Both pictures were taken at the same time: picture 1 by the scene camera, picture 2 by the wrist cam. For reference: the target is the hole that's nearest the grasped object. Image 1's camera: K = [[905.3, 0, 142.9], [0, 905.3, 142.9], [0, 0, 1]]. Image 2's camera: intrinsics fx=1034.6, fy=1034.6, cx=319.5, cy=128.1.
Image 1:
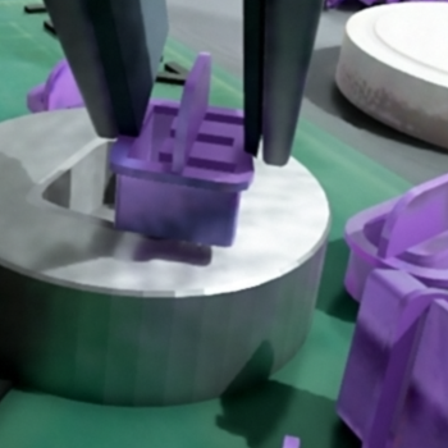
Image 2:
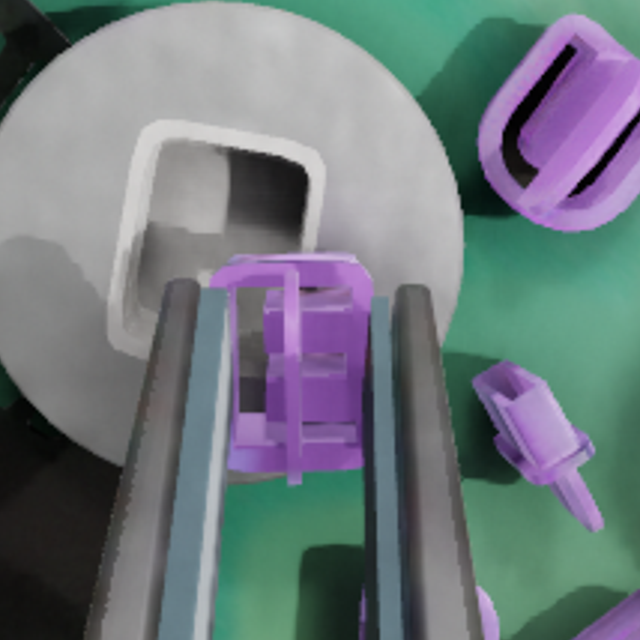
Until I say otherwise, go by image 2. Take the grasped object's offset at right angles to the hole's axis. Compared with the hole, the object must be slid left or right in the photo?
Left
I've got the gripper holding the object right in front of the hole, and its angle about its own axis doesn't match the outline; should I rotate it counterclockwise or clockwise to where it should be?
Rotate it 11° clockwise.
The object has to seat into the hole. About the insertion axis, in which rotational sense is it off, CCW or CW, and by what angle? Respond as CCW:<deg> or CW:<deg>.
CCW:11
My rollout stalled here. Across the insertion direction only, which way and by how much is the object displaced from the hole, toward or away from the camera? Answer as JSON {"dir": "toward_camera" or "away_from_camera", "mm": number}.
{"dir": "away_from_camera", "mm": 10}
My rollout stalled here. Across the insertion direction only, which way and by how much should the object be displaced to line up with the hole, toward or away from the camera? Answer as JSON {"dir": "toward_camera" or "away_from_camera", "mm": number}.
{"dir": "toward_camera", "mm": 10}
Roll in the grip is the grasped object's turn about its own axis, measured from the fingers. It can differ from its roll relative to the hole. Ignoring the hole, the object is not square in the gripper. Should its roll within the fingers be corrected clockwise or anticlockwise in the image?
Clockwise
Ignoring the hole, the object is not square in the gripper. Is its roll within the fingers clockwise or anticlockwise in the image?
Anticlockwise
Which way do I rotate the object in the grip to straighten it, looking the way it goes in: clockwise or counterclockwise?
clockwise
